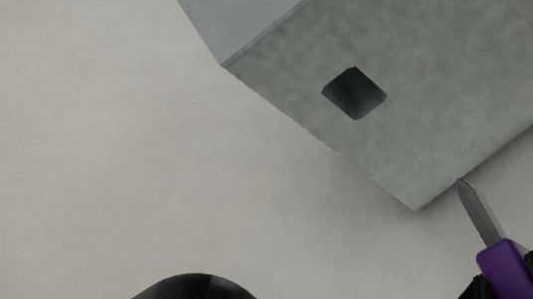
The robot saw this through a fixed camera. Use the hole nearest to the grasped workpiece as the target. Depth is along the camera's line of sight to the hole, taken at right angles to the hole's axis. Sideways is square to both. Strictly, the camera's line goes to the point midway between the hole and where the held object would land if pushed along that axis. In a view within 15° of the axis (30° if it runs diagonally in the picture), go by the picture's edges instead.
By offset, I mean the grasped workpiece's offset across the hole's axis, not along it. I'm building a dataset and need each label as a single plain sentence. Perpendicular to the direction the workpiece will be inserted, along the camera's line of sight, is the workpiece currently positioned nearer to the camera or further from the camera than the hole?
It is positioned nearer to the camera.
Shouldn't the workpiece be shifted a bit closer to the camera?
No
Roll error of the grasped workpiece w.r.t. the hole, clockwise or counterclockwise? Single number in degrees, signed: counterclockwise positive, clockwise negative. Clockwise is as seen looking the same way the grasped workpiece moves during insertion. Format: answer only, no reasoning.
+1
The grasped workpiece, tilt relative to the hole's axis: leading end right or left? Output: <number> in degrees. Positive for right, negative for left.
+6
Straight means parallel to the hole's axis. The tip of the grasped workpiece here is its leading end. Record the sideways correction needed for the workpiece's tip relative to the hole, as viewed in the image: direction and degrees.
Left, 6°
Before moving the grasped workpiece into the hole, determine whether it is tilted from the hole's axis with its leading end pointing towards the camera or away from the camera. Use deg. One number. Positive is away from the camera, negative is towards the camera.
-6
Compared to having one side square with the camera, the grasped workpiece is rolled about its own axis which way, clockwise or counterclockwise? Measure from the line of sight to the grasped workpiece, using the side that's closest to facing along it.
counterclockwise
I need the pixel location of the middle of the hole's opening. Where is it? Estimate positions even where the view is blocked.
(354, 94)
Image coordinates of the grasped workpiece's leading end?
(462, 180)
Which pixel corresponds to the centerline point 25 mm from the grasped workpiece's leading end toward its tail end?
(519, 280)
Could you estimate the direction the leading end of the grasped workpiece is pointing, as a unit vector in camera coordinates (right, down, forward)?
[-0.41, -0.82, 0.39]
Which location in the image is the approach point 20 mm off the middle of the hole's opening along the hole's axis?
(401, 160)
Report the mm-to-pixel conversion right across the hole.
4.4
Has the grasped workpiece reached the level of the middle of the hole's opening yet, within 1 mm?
no
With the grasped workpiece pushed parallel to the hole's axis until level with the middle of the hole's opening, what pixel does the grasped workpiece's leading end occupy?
(382, 71)
